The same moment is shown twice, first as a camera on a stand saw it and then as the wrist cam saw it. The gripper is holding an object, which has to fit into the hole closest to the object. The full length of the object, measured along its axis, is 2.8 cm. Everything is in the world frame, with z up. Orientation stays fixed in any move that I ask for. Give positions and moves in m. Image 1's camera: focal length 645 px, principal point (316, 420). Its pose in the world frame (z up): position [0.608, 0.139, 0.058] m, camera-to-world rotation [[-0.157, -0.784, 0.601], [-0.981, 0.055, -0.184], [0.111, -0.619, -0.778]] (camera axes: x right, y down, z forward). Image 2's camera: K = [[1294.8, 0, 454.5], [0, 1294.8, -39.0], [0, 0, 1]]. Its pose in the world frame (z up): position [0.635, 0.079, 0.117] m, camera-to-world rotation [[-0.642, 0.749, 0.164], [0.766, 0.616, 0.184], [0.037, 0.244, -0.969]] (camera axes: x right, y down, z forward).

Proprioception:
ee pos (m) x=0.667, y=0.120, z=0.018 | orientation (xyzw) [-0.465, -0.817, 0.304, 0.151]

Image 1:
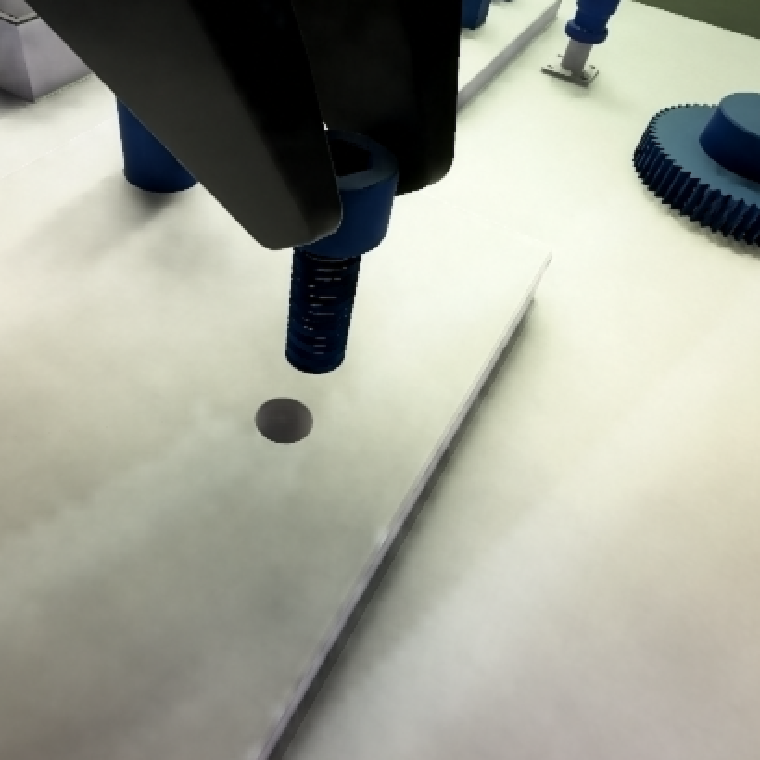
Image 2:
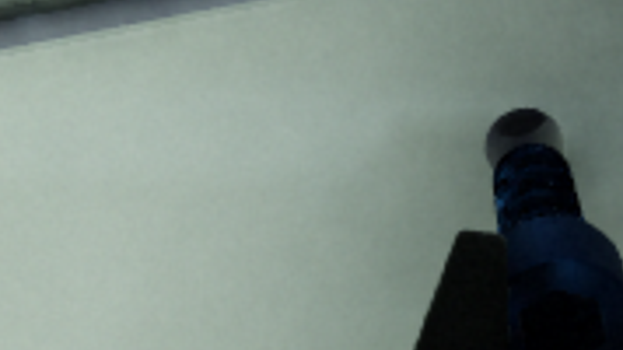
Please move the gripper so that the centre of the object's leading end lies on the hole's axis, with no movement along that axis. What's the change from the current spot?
x=0.002, y=0.003, z=0.000
